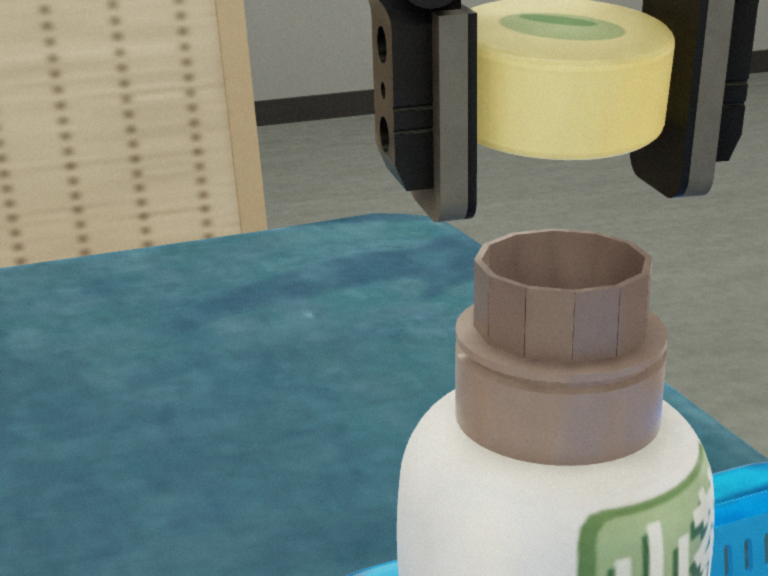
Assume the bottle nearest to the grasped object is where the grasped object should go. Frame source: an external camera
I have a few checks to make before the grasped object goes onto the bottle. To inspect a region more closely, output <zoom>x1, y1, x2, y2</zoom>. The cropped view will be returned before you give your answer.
<zoom>368, 0, 768, 400</zoom>
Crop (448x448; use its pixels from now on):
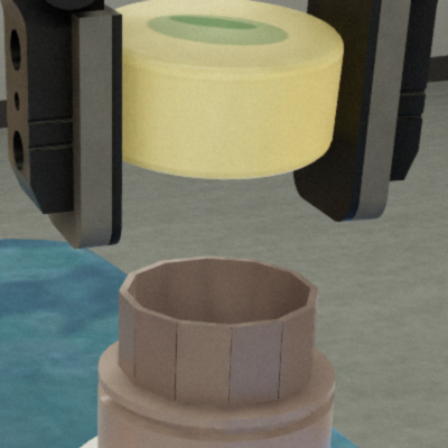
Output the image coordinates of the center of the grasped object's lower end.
[208, 135]
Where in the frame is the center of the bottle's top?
[219, 289]
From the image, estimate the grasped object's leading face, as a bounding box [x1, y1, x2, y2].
[86, 94, 330, 182]
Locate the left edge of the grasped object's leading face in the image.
[87, 127]
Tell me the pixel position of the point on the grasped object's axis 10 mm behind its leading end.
[212, 77]
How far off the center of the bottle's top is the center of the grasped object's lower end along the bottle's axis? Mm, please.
27.8 mm
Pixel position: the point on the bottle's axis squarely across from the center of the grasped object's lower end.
[225, 133]
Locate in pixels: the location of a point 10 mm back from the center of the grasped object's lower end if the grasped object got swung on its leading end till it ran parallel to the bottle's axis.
[210, 75]
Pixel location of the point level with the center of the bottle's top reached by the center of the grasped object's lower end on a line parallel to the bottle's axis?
[202, 291]
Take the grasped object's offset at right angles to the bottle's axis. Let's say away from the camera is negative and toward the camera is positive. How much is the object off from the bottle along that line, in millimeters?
+1.3 mm
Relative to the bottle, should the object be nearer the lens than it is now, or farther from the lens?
Farther
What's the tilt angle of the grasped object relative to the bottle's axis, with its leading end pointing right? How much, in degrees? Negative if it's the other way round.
-3
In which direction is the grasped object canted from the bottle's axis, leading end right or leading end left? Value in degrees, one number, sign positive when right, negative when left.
-3
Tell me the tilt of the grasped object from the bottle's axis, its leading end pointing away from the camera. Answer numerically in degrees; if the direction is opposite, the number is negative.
6
